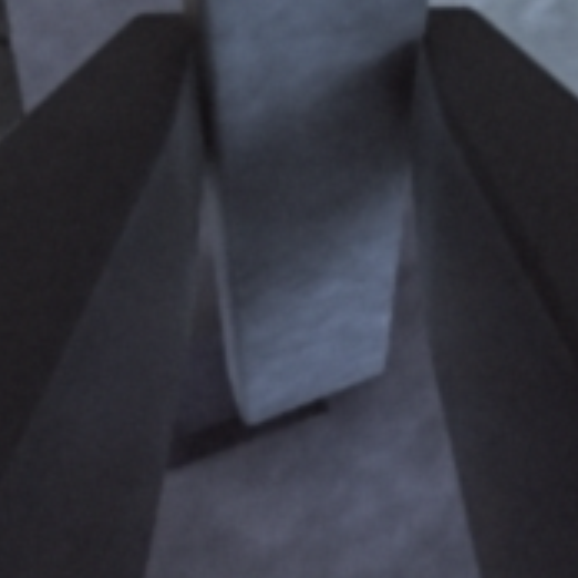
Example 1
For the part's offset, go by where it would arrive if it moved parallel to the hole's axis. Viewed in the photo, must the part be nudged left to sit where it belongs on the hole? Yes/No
Yes

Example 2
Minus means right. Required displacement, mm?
6 mm

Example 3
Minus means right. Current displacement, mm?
-6 mm

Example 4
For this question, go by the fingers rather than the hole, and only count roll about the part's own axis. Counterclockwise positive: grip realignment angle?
-19°

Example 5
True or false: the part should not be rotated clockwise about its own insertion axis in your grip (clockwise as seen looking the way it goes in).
False

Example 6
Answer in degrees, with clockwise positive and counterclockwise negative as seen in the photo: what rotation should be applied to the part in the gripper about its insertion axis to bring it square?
+19°
